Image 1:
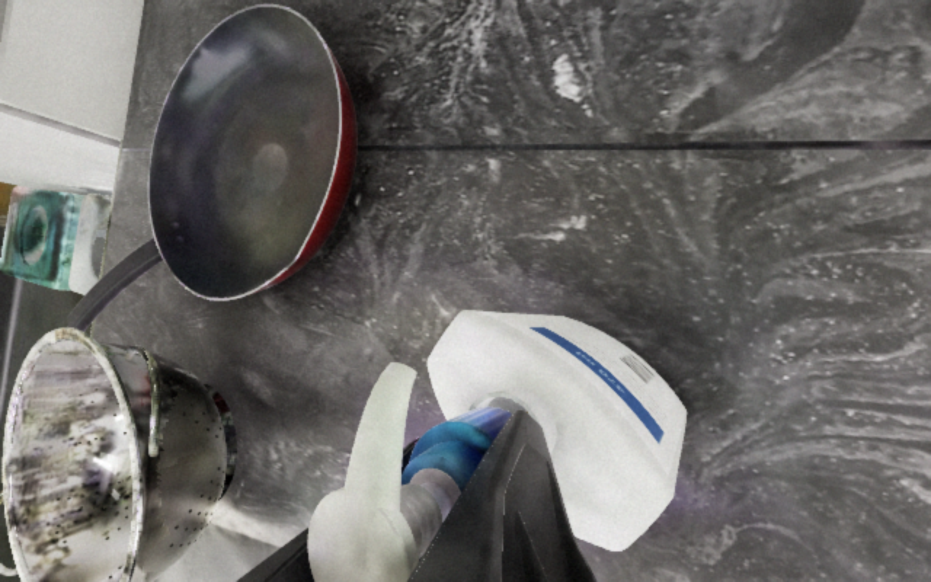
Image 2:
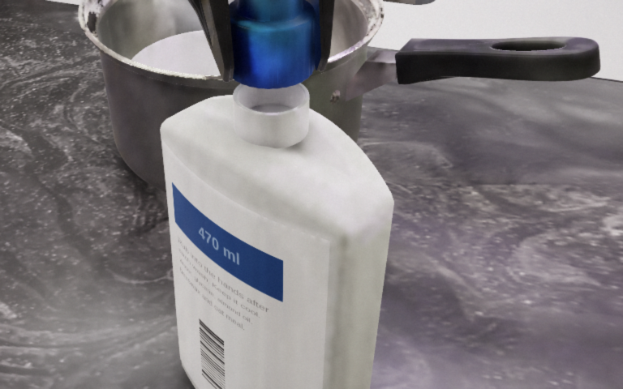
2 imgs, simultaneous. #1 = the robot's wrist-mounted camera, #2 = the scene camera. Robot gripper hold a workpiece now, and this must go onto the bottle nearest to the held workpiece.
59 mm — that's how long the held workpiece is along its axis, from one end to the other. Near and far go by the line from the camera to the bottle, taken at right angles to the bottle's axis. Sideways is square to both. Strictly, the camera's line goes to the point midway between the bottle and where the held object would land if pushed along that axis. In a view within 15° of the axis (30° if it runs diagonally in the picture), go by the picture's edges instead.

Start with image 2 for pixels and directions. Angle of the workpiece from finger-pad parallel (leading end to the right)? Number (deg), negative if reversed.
-1
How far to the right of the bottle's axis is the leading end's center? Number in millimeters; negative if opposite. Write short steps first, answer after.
Leading end at (270, 68), bottle at (271, 94)
Gap along the axis ≈ 7.4 mm
Pushed straight on, it lands at (270, 87)
Its miss has a component of 0.6 px to the left
Scale that way ≈ 2.9 px/mm
Offset = 0.6 / 2.9 = 0.2 mm
Answer: -0.2
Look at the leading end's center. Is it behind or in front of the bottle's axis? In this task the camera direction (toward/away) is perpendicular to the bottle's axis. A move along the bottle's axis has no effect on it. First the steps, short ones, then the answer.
Image 2: leading end at (270, 68), bottle at (271, 94)
Image 1: leading end at (493, 460), bottle at (500, 436)
Let g be the gap along the axis, d the offset away from image 2's camera, and s the offset to the right in image 2
s ≈ -0.2 mm
In image 2 it looks 8.9 mm out along the axis: 0.86 g + 0.51 d = 8.9
In image 1 it looks 4.6 mm across the axis (down is positive): 0.91 d - 0.41 s = 4.6
Solving: g = 7.4 mm, d = 5.0 mm
Answer: behind
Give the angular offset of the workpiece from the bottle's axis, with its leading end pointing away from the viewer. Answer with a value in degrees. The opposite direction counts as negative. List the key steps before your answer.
If it were straight, the workpiece would be seen about 61° from end-on
It's seen about 62° from end-on
Its tail end leans 62 - 61 = 1° away from the viewer, so its leading end points toward the viewer
Answer: -1
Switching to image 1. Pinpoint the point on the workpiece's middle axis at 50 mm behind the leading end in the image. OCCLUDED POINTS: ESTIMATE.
(382, 534)
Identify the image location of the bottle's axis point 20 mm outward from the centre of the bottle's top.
(470, 453)
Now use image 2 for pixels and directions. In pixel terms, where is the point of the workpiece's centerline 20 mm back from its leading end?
(269, 14)
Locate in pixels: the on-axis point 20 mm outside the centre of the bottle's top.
(270, 41)
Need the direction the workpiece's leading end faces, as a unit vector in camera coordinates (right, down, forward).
[-0.02, 0.80, 0.60]
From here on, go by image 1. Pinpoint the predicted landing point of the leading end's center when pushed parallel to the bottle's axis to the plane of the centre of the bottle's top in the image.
(503, 453)
